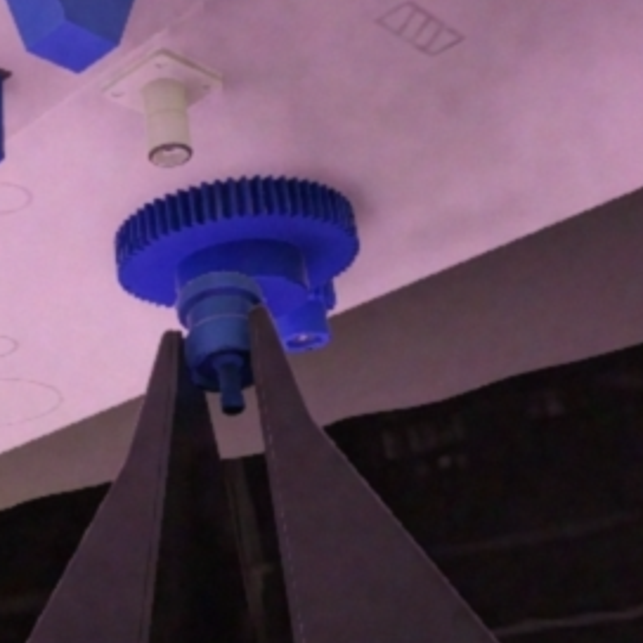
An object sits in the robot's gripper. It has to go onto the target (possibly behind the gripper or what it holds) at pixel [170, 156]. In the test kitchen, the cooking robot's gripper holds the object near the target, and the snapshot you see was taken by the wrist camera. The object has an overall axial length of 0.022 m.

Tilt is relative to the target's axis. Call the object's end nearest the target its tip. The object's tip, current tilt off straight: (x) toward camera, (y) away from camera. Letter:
y
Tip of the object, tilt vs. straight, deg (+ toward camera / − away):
-16°
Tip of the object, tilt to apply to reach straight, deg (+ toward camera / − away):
16°
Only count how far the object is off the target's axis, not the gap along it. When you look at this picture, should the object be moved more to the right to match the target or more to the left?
left
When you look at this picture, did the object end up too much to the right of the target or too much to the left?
right
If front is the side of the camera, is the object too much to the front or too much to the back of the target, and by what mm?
Too much to the front, 5 mm.
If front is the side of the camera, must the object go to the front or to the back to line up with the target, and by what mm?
To the back, 5 mm.
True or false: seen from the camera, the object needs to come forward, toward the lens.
False
